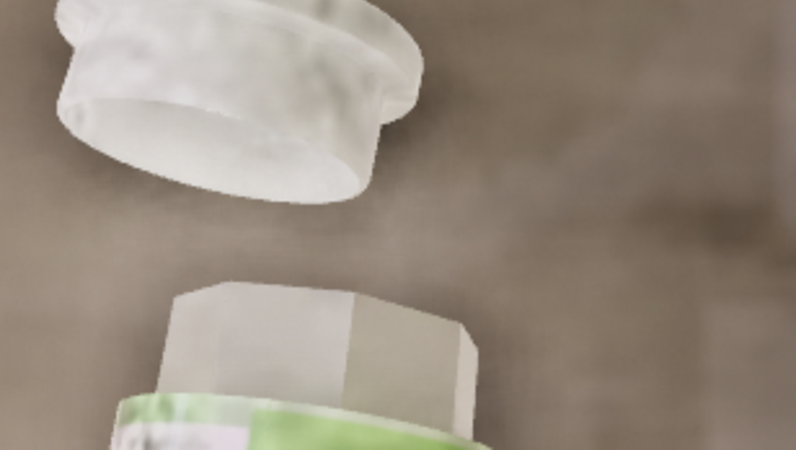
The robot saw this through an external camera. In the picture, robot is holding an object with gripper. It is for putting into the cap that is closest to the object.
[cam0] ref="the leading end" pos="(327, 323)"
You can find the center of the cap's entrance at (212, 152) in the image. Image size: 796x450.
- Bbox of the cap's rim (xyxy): [63, 97, 359, 199]
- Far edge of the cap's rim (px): (211, 187)
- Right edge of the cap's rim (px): (362, 186)

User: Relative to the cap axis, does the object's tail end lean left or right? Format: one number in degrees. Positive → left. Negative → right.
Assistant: -3

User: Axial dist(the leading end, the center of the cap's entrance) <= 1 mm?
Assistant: No

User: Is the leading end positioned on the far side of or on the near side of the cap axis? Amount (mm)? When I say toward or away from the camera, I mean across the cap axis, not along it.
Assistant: 9.7 mm to the near side

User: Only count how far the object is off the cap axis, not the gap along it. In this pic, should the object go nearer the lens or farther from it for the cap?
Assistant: Farther
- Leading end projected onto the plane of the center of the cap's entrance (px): (360, 156)
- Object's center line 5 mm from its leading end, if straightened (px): (314, 391)

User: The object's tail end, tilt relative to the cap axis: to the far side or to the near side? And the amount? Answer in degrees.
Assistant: 4 degrees to the near side

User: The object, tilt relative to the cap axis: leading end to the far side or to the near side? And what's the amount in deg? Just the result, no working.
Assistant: 4 degrees to the far side

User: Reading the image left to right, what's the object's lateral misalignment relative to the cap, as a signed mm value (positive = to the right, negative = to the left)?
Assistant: +12.4 mm

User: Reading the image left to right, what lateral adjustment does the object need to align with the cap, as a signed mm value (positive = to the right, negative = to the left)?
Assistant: -12.4 mm
